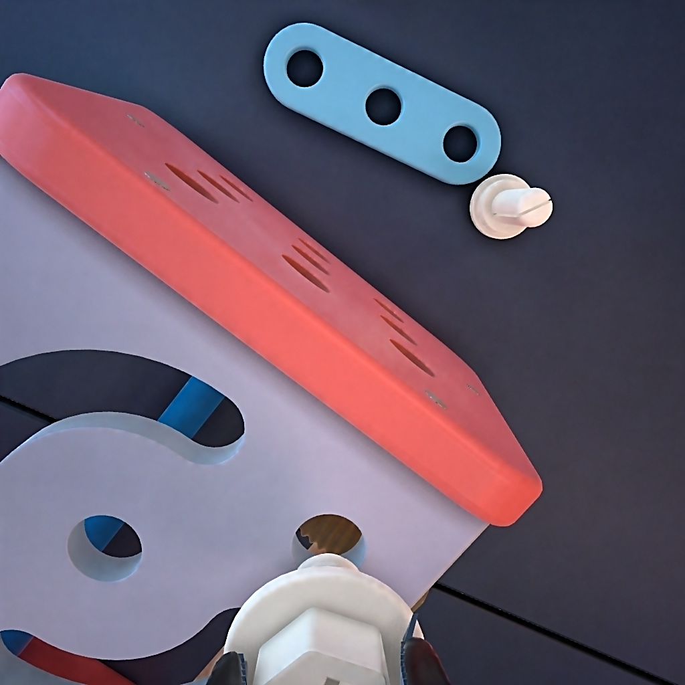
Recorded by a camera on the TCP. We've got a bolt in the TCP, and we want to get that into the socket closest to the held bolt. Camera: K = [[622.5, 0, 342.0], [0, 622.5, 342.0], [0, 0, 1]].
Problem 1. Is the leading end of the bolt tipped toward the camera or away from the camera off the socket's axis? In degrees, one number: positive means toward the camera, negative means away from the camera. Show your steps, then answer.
If it were straight, the bolt would be seen about 34° from end-on
It's seen about 29° from end-on
Its back end leans 34 - 29 = 5° toward the camera, so its leading end points away from the camera
Final answer: -5

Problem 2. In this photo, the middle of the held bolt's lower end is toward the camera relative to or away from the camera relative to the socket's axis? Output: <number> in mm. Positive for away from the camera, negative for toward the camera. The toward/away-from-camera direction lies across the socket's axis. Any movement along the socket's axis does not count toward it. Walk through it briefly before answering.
Leading end at (326, 580), socket at (328, 547)
Gap along the axis ≈ 5.5 mm
Pushed straight in, it lands at (326, 565)
Its miss has a component of 17.2 px away from the camera
Scale that way ≈ 4.26 px/mm
Offset = 17.2 / 4.26 = 4.0 mm
Final answer: 4.0

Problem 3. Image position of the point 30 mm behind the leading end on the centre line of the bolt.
(322, 681)

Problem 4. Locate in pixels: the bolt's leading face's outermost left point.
(294, 579)

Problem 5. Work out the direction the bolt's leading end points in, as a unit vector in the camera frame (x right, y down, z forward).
[-0.01, -0.15, 0.99]
